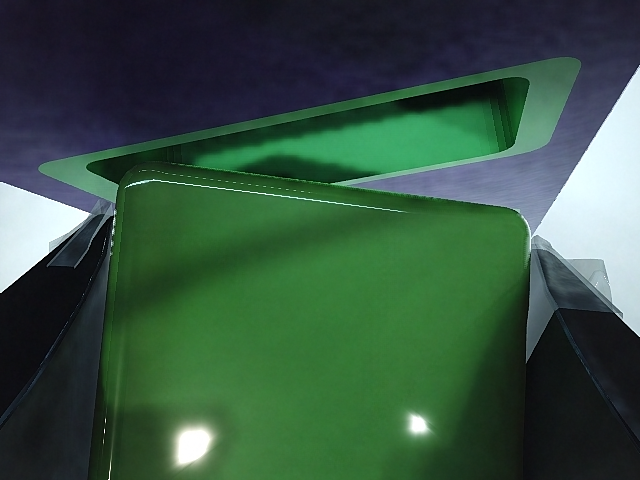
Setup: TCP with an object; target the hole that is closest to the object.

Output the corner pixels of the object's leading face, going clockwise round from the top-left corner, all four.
[127, 152], [536, 207], [438, 227], [121, 190]
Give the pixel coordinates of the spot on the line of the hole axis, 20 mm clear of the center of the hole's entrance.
[337, 330]
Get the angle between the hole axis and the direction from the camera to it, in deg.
72
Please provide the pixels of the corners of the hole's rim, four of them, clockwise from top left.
[75, 164], [532, 72], [512, 150], [175, 211]
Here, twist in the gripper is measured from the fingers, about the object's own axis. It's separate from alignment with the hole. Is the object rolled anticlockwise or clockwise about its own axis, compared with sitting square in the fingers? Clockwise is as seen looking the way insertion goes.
clockwise
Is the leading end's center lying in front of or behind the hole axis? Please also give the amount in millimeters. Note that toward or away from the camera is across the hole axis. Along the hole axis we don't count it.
0.5 mm behind
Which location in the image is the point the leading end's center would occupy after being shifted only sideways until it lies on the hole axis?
[320, 197]
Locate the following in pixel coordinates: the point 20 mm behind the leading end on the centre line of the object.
[307, 375]
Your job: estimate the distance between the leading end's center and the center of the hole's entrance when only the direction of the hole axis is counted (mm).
4.8
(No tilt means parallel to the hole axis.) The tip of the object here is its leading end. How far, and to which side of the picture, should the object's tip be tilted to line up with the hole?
11° to the left
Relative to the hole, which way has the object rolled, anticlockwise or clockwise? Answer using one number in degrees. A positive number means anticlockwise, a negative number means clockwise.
-31
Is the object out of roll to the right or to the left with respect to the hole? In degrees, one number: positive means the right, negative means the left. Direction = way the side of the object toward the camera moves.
31
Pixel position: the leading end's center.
[319, 198]
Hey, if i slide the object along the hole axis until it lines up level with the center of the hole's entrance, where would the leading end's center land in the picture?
[314, 158]
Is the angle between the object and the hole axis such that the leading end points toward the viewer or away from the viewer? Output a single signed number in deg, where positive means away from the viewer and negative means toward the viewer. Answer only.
-4
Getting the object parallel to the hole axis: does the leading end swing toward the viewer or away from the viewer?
away
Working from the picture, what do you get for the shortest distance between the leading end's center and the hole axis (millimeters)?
0.5
